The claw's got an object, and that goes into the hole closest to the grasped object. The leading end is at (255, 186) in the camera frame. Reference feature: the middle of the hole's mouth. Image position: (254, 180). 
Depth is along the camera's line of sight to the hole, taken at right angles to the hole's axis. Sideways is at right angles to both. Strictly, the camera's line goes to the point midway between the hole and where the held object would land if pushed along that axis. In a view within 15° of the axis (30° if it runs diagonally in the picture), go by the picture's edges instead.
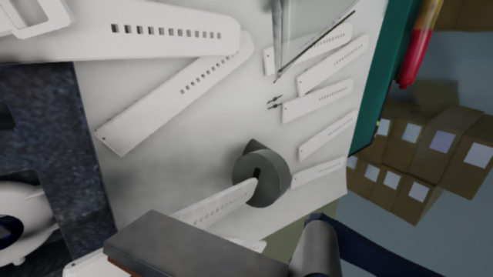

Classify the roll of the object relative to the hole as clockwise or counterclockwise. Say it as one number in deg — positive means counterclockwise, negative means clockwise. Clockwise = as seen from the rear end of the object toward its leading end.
-3
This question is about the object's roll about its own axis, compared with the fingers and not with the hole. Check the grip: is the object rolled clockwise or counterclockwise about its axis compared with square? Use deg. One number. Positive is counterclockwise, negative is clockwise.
-3
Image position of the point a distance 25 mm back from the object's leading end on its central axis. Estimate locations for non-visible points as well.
(237, 196)
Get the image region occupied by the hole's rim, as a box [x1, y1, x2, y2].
[247, 166, 261, 194]
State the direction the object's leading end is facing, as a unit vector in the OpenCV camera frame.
[0.52, -0.09, 0.85]
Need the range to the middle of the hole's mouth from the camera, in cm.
17.2 cm
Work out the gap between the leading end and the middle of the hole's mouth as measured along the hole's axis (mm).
0.9
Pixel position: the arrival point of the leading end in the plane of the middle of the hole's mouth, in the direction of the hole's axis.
(255, 186)
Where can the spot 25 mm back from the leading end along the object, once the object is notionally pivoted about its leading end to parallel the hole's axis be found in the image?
(237, 196)
